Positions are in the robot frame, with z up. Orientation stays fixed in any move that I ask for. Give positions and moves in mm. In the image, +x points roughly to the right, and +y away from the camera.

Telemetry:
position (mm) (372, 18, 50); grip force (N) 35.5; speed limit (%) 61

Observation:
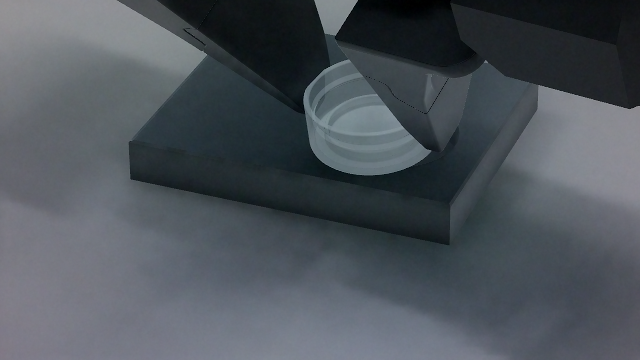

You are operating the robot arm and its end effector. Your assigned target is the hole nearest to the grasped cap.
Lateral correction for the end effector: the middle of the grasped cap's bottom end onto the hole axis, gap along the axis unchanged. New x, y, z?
(375, 27, 50)
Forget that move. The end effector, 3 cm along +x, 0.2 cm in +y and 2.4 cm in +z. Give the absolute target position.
(402, 20, 74)
